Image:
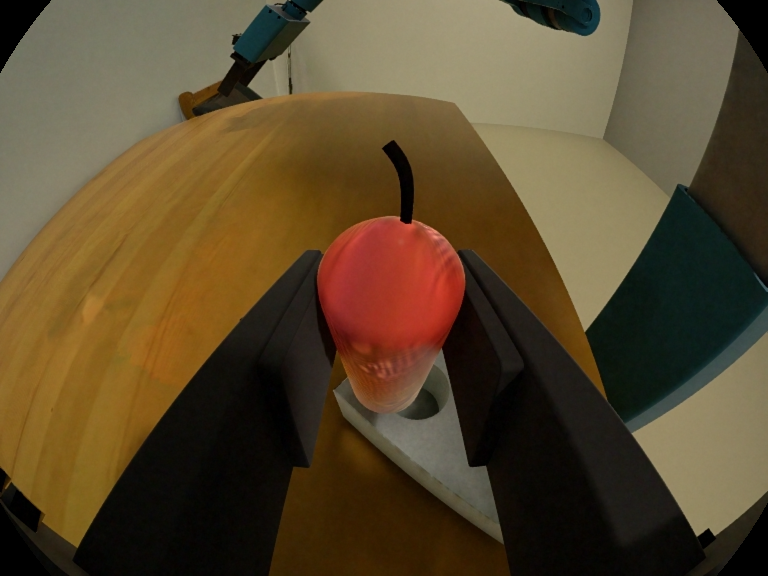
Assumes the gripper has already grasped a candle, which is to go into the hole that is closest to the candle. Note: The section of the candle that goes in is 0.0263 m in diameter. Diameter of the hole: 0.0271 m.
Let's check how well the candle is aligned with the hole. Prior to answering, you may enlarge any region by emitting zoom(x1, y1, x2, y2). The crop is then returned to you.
zoom(230, 70, 660, 500)
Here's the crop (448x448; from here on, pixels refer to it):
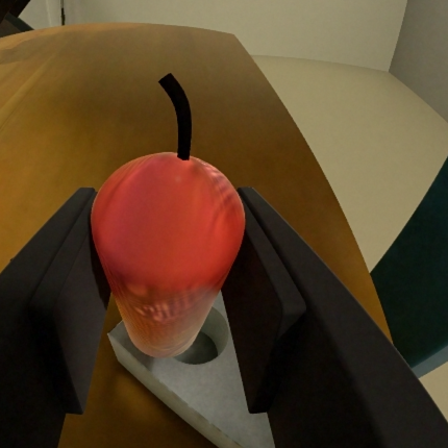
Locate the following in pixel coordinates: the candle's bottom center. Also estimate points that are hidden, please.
(162, 323)
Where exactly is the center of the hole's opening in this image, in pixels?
(193, 331)
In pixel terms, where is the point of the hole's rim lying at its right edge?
(228, 334)
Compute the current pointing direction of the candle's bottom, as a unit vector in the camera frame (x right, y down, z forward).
[0.00, 0.54, 0.84]
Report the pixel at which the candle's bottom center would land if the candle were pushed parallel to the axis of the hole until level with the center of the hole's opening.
(162, 330)
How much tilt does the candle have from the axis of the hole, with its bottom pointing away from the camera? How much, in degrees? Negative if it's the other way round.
9
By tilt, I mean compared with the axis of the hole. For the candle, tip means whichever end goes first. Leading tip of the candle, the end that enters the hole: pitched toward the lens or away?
Away
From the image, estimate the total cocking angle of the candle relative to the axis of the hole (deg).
9°
